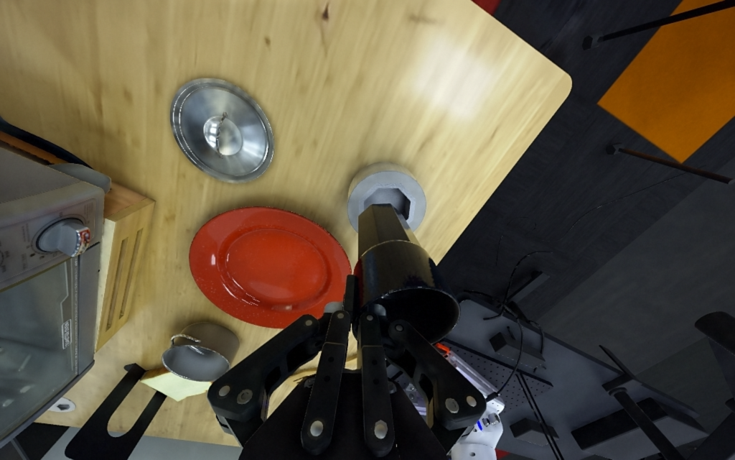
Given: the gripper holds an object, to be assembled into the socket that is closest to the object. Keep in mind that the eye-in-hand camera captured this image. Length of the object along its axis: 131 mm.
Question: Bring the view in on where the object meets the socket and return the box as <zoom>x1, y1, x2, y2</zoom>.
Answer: <zoom>270, 160, 490, 380</zoom>
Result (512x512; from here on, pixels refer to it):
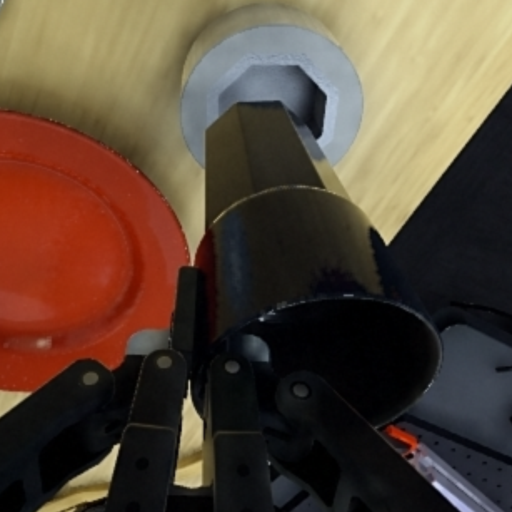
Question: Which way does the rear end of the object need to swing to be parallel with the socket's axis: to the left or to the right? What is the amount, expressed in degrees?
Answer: Left, 2°
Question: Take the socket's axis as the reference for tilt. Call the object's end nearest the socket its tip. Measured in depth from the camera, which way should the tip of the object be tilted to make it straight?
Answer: Away from the camera
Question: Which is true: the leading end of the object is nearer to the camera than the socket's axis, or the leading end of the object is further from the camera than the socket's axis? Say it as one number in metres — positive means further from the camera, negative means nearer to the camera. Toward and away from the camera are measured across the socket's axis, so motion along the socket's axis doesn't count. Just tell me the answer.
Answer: -0.0046
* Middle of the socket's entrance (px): (271, 115)
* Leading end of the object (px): (255, 145)
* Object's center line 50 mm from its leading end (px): (272, 209)
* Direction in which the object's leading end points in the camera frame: [-0.10, -0.57, 0.82]
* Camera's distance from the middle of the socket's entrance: 30.4 cm
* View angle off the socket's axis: 26°
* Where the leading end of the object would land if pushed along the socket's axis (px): (249, 113)
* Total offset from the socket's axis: 0.0127 m
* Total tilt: 6°
